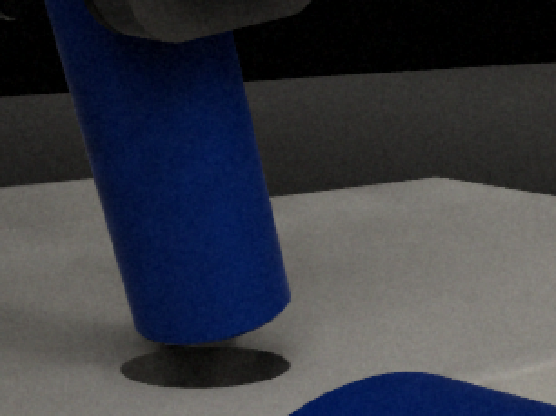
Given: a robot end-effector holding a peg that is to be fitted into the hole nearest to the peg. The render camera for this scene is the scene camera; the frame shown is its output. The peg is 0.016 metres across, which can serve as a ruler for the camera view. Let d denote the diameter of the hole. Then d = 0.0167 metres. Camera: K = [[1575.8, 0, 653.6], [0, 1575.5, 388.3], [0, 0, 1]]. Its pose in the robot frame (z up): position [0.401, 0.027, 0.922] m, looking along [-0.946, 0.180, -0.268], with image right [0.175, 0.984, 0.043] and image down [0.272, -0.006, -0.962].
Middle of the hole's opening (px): [206, 365]
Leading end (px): [214, 313]
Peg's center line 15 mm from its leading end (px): [180, 177]
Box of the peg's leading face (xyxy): [136, 281, 291, 347]
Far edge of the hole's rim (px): [205, 345]
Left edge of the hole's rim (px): [120, 367]
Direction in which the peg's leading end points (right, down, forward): [0.10, 0.88, 0.46]
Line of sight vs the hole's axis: 75 degrees
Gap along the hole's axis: 5.3 mm
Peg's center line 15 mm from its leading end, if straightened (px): [209, 169]
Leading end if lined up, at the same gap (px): [204, 315]
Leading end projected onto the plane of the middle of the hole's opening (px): [216, 362]
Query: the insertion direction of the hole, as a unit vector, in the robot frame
[0.00, 0.00, -1.00]
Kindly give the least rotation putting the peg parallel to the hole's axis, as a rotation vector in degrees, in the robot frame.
[-10, -10, 0]
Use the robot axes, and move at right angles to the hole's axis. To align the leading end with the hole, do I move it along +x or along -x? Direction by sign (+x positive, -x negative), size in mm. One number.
1.3
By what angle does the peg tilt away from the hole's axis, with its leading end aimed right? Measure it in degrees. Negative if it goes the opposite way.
11
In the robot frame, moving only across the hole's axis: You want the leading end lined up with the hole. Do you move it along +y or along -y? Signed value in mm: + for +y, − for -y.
-0.9
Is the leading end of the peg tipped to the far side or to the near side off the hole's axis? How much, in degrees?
10 degrees to the far side
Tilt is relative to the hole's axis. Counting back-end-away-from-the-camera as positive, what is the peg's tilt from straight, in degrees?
-10 degrees
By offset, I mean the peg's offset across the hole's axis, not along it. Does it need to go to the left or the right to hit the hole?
left
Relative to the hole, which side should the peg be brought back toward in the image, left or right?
Left
